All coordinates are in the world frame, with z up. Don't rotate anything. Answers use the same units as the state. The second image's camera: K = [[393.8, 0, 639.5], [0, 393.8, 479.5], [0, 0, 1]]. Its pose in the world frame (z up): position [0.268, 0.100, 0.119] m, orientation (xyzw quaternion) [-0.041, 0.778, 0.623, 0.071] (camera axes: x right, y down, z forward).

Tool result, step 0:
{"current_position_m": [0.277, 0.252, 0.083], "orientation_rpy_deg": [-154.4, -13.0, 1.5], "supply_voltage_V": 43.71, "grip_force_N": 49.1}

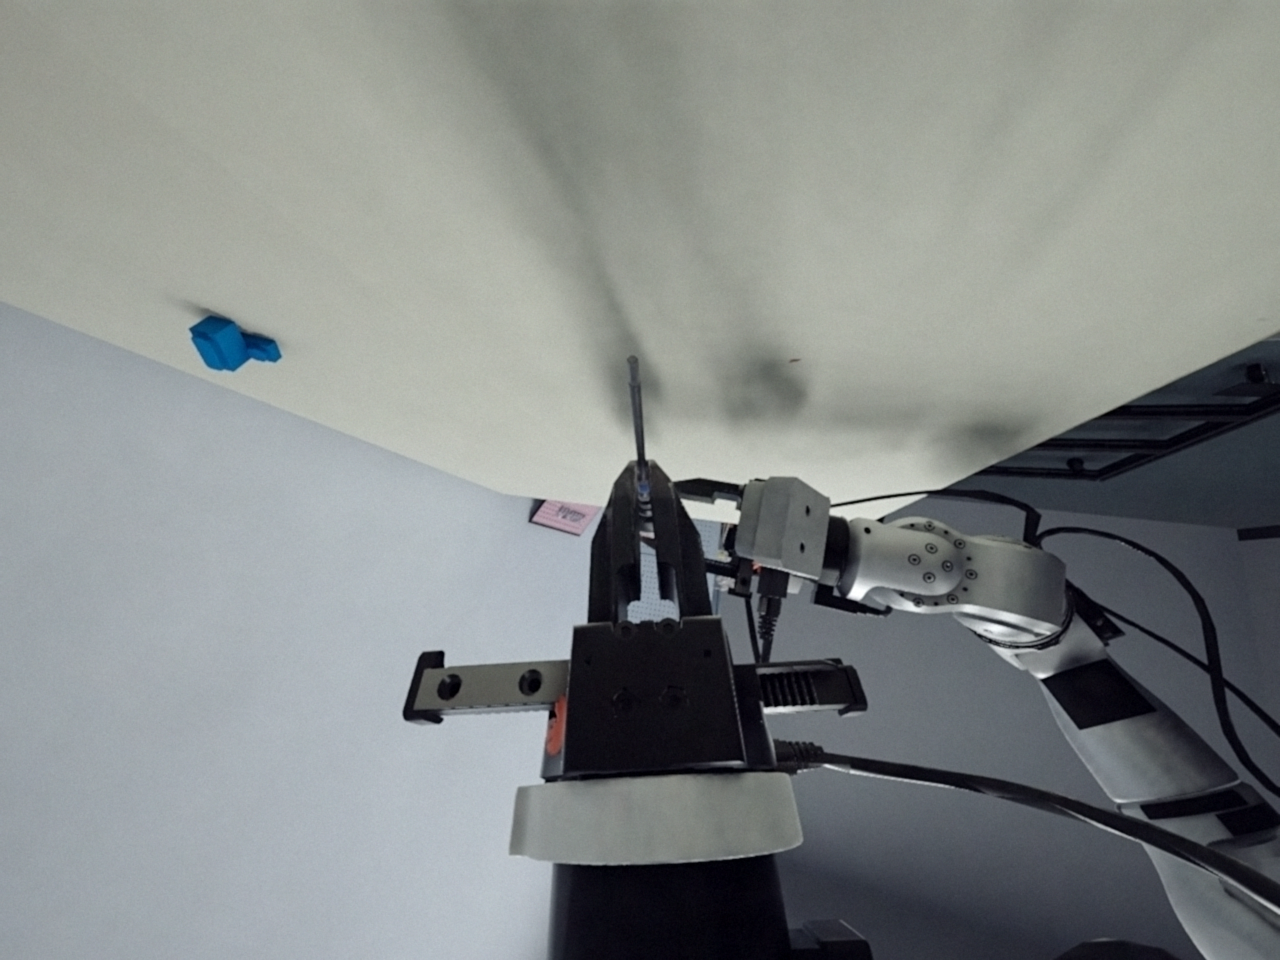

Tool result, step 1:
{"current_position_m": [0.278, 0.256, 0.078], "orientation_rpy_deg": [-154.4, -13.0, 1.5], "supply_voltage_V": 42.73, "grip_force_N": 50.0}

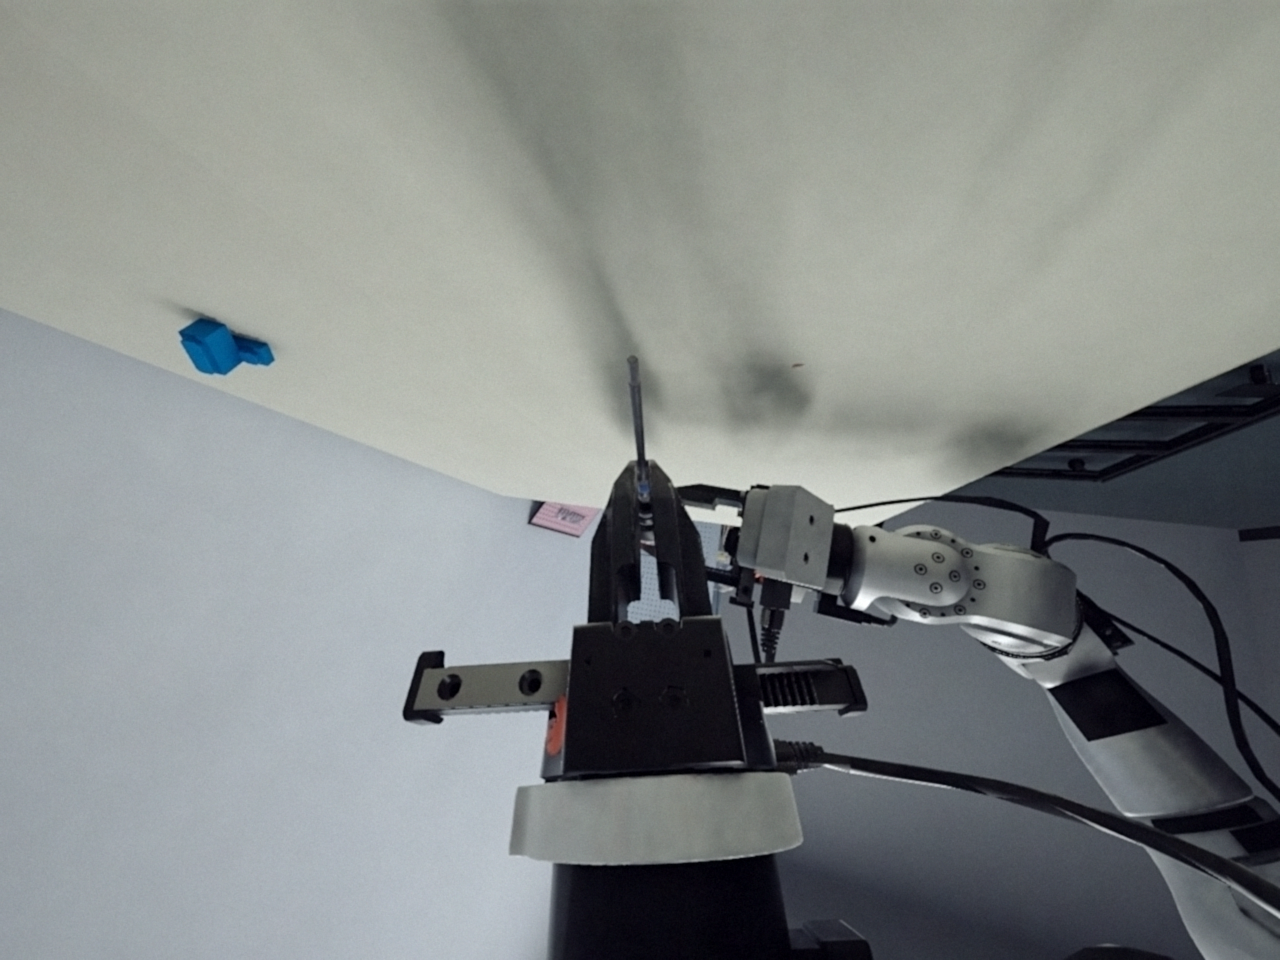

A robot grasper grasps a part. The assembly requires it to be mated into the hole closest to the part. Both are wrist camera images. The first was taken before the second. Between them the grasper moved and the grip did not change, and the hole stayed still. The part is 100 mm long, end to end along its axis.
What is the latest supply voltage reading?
42.73 V

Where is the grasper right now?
[0.278, 0.256, 0.078]

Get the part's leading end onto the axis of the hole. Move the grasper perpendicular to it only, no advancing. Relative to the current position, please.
[-0.001, 0.000, 0.004]

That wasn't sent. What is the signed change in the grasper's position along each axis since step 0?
[0.001, 0.004, -0.005]
